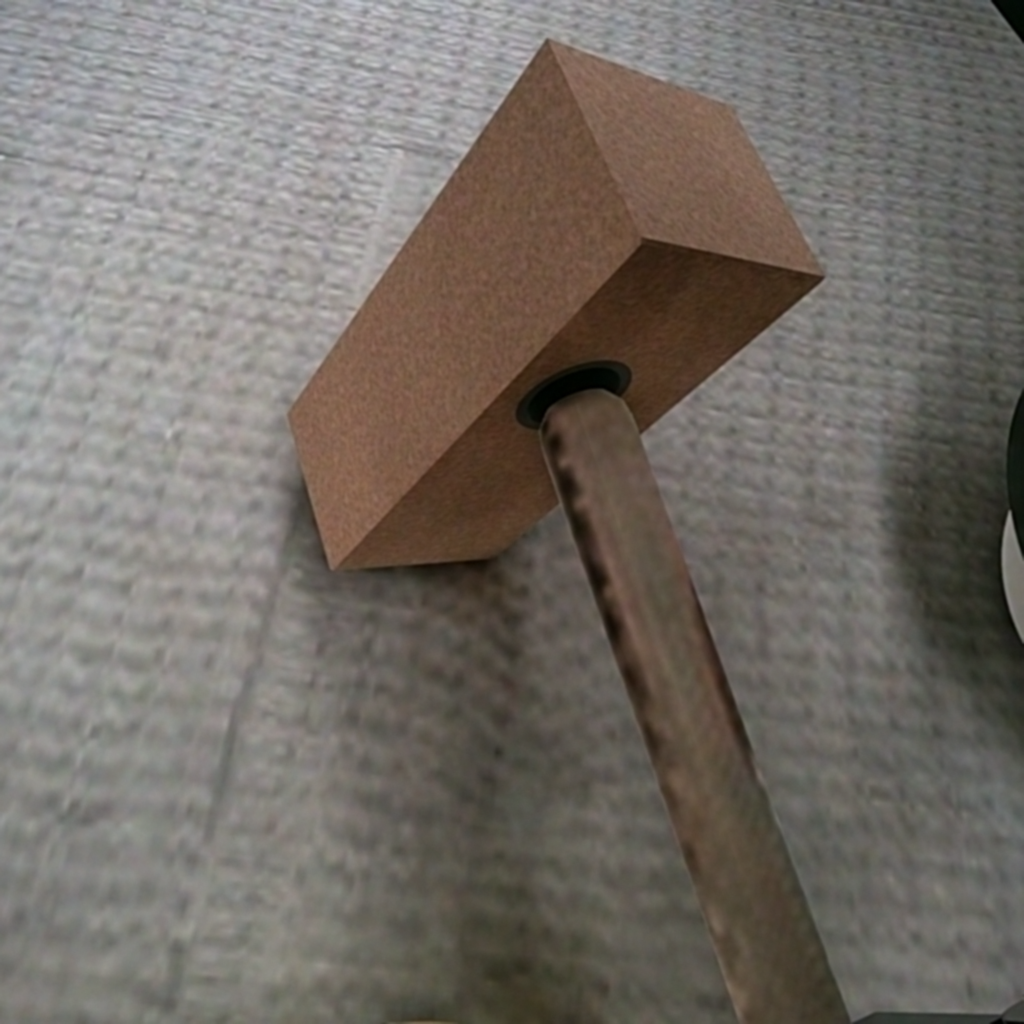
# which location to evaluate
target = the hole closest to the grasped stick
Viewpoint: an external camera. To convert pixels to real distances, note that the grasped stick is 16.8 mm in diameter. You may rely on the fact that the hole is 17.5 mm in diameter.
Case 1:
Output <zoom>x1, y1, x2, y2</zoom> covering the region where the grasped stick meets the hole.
<zoom>400, 280, 850, 730</zoom>
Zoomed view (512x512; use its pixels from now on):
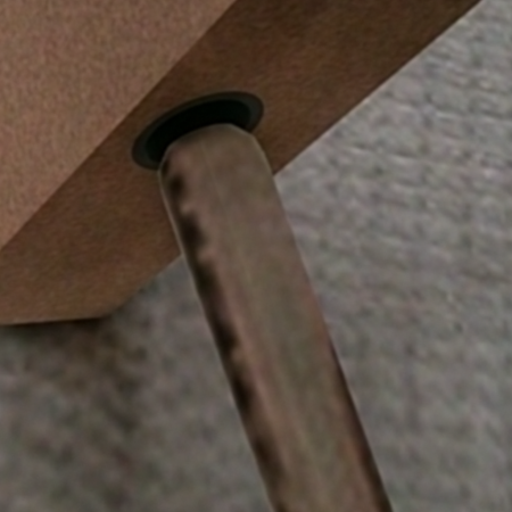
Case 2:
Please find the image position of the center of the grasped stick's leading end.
(201, 140)
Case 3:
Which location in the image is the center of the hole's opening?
(197, 132)
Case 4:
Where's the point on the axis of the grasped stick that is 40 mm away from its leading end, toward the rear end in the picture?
(287, 385)
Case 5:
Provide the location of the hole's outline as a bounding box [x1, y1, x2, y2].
[144, 99, 251, 163]
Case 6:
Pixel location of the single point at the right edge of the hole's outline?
(250, 110)
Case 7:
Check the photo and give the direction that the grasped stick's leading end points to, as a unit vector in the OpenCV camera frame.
[-0.30, -0.93, 0.23]
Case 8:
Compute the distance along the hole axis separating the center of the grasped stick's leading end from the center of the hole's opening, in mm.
1 mm
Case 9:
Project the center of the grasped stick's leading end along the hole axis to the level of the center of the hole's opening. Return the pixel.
(198, 133)
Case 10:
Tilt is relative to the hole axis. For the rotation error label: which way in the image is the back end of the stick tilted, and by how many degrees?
Left, 3°
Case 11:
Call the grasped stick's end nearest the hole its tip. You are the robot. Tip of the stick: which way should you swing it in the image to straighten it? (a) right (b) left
b
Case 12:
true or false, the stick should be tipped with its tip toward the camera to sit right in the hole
false
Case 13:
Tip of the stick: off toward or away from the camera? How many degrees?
Toward, 8°
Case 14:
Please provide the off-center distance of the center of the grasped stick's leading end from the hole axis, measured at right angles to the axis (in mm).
0 mm
